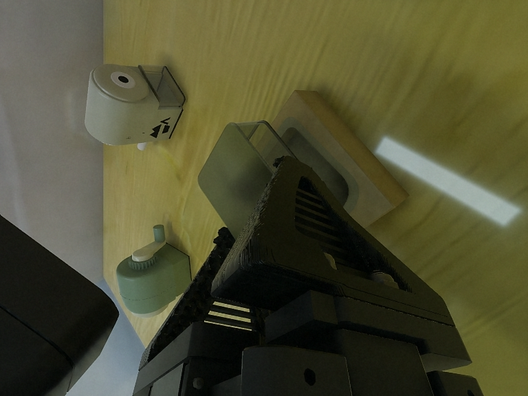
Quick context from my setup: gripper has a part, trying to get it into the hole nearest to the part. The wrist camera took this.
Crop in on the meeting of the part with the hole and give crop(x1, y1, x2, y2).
crop(130, 50, 360, 280)
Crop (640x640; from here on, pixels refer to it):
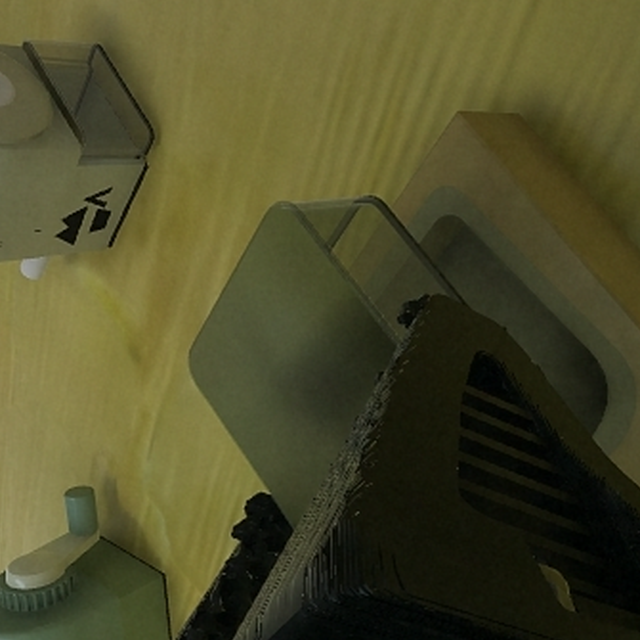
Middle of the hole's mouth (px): (466, 372)
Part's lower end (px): (394, 379)
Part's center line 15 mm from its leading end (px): (344, 397)
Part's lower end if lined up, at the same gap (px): (377, 405)
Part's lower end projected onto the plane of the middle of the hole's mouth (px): (483, 348)
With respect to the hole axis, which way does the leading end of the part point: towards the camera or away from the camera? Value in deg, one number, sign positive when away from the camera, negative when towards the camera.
+1.1
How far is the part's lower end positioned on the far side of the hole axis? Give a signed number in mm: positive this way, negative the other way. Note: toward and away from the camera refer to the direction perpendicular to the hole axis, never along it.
-6.8
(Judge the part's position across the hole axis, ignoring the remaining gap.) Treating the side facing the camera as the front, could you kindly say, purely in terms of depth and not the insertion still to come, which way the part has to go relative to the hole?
Toward the back
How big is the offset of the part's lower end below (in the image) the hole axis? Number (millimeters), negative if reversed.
-3.9
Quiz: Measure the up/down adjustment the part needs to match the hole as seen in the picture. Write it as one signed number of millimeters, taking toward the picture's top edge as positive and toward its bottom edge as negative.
-3.9 mm
